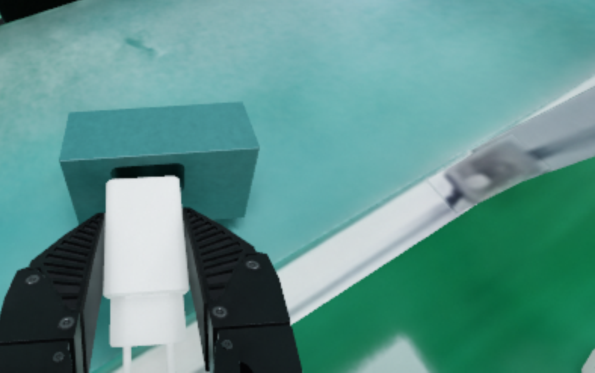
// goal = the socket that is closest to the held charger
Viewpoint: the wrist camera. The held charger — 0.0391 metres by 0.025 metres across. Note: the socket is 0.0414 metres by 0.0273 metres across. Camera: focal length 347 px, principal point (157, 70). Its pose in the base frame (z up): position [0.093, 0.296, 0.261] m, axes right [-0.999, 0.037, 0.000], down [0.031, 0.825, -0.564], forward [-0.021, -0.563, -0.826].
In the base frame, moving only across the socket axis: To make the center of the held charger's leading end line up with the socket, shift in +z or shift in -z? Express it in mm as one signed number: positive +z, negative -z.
-2.8
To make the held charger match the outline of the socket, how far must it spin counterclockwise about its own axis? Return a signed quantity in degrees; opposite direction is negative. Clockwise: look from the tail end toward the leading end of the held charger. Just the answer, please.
+1
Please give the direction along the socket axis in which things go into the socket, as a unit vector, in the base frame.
[0.02, -0.94, -0.33]
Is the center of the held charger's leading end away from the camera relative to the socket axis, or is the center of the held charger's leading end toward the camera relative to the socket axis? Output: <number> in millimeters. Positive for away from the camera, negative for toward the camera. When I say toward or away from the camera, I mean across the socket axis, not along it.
-2.9
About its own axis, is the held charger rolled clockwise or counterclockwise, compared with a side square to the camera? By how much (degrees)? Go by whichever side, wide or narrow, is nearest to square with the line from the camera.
counterclockwise, 1 deg
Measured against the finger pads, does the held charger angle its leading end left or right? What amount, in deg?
0 deg
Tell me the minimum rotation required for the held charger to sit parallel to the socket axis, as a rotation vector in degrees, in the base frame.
[18, 0, 0]
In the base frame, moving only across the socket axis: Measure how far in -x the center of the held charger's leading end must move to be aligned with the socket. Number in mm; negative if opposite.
+3.1
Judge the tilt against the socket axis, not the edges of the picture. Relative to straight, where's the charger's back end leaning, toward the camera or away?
It's leaning away from the camera.
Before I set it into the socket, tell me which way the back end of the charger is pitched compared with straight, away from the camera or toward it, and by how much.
Away from the camera by 18°
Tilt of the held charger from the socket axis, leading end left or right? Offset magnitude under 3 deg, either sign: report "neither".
neither
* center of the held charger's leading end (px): (143, 184)
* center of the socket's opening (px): (148, 180)
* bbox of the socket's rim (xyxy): [109, 162, 185, 196]
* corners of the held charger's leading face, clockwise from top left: (105, 178), (179, 174), (176, 189), (110, 192)
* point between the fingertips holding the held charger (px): (144, 234)
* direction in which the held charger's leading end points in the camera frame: [-0.06, -0.81, 0.58]
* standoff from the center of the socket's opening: 4.3 mm
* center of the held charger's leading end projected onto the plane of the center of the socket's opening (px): (143, 177)
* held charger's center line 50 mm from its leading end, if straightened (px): (145, 281)
